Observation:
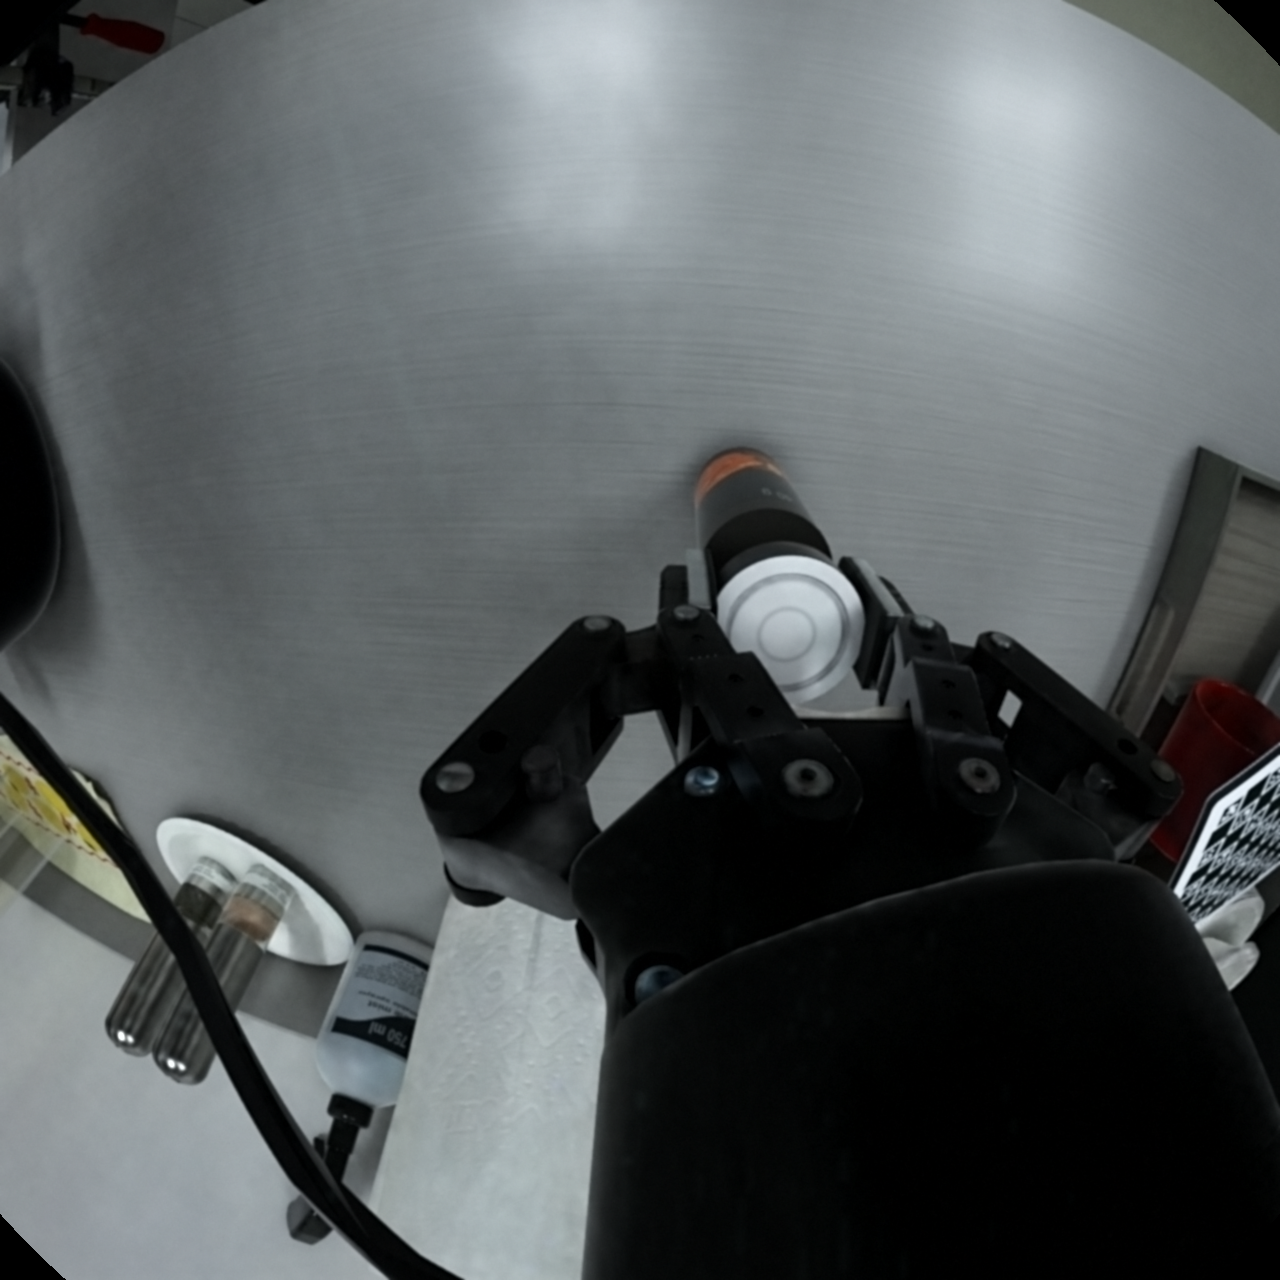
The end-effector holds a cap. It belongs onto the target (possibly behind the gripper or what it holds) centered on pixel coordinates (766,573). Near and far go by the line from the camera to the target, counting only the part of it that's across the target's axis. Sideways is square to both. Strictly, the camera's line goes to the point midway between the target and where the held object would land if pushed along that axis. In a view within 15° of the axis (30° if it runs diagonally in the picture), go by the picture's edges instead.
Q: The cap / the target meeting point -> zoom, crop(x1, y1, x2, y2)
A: crop(610, 420, 910, 720)
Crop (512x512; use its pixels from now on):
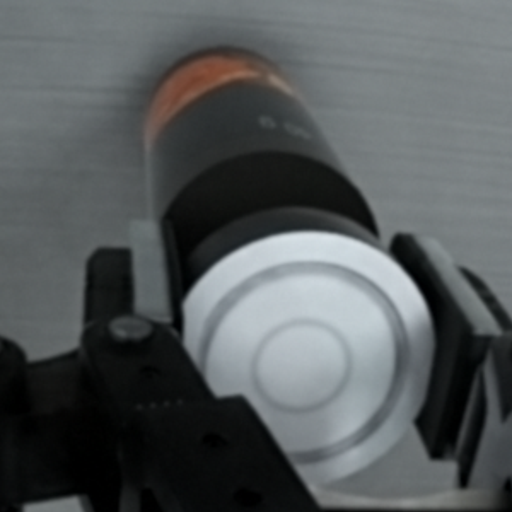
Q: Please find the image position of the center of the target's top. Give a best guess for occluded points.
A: (267, 262)
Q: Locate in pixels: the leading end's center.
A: (288, 333)
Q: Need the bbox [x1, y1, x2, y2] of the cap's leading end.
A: [159, 208, 412, 446]
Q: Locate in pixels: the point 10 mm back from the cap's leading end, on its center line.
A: (299, 359)
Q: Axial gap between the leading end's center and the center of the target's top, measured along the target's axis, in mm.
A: 21.3 mm
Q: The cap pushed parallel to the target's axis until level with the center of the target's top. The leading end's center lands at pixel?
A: (271, 275)
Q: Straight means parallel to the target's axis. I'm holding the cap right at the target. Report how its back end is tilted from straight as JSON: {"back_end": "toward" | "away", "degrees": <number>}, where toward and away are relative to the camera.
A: {"back_end": "toward", "degrees": 5.1}
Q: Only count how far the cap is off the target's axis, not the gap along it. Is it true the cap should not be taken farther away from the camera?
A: Yes
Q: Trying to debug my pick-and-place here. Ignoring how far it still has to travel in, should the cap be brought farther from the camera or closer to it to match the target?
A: Closer
